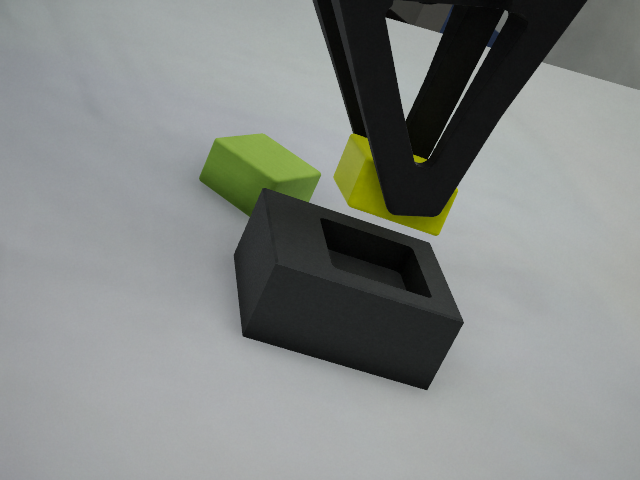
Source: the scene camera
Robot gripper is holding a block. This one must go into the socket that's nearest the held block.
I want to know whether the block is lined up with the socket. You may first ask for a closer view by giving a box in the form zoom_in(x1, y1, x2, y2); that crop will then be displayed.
zoom_in(260, 130, 460, 330)
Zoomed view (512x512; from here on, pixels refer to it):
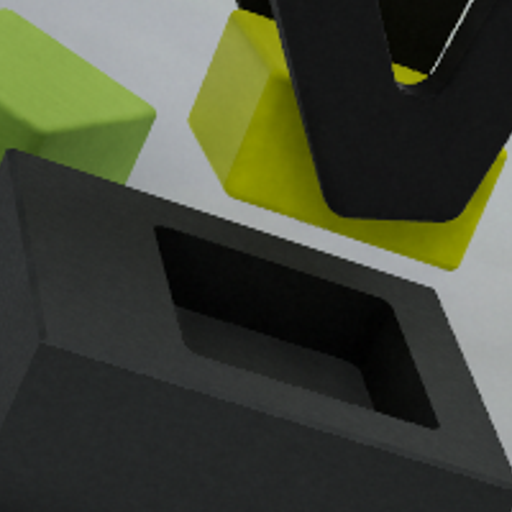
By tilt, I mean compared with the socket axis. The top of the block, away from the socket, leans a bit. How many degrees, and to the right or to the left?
3° to the left
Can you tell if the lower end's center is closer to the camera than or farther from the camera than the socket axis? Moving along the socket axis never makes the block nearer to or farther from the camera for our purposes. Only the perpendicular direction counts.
farther
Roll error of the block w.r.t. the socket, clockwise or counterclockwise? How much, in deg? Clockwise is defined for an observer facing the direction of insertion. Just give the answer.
clockwise, 2 degrees
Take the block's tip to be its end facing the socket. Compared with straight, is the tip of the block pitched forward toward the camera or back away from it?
The tip is pitched forward toward the camera.
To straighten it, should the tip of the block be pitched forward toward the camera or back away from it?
The tip should be pitched back away from the camera.
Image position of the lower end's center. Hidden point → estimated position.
[317, 197]
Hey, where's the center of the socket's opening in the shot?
[293, 324]
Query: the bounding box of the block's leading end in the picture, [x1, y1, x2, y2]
[182, 122, 459, 277]
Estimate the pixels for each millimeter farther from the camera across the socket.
3.5
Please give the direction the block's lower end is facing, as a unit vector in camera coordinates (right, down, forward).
[-0.37, 0.89, 0.26]
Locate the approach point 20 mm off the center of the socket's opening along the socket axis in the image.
[369, 170]
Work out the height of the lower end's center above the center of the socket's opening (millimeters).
11 mm
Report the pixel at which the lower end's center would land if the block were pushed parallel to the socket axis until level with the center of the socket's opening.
[278, 277]
